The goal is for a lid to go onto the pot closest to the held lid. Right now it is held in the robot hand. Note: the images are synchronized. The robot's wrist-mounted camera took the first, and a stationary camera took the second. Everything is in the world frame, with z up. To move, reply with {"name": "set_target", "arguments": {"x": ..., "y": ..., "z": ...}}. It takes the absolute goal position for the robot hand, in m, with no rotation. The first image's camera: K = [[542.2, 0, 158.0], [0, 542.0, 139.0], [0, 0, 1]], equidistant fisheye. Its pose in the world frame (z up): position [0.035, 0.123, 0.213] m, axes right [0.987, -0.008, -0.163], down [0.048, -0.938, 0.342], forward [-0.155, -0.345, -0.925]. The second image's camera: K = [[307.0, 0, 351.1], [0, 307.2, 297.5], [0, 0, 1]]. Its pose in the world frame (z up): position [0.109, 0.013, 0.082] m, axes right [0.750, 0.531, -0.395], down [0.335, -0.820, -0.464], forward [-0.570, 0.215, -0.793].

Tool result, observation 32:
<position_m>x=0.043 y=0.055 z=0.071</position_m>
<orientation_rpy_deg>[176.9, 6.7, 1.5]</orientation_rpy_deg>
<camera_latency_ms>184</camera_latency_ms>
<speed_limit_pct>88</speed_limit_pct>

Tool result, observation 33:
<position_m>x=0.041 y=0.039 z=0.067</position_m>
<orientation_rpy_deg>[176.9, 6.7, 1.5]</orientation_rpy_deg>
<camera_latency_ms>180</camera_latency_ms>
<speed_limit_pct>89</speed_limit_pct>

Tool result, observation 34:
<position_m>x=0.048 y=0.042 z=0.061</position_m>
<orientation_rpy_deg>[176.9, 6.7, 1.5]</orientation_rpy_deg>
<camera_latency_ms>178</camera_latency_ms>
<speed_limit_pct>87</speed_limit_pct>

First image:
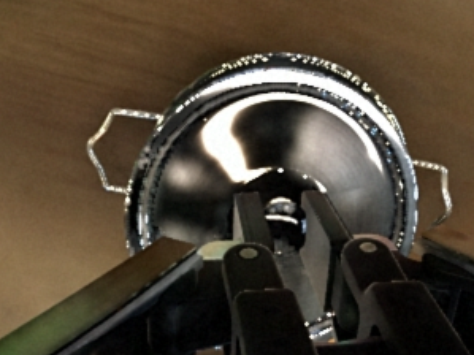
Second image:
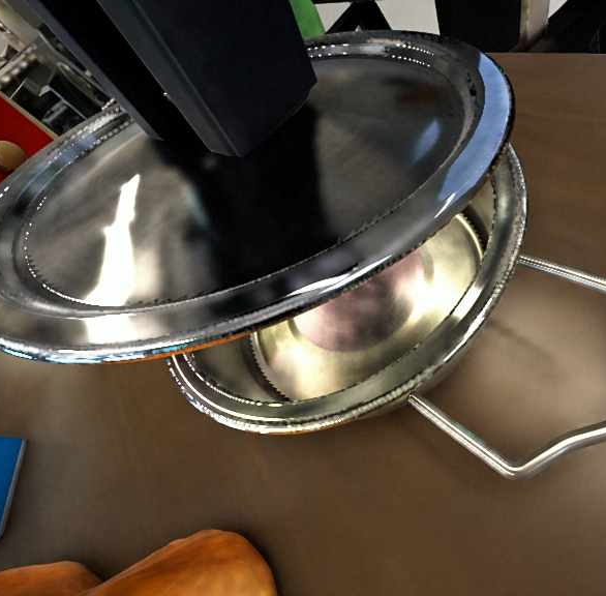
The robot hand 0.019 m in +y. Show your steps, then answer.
Now at x=0.048 y=0.042 z=0.061
Move by x=0.000 y=0.019 z=0.000
x: 0.048 + 0.000 = 0.048
y: 0.042 + 0.019 = 0.061
z: 0.061 + 0.000 = 0.061
Final answer: {"name": "set_target", "arguments": {"x": 0.048, "y": 0.061, "z": 0.061}}
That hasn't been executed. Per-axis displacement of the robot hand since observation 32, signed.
x=0.005 y=-0.013 z=-0.010
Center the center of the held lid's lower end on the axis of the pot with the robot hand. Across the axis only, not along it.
{"name": "set_target", "arguments": {"x": 0.049, "y": 0.042, "z": 0.061}}
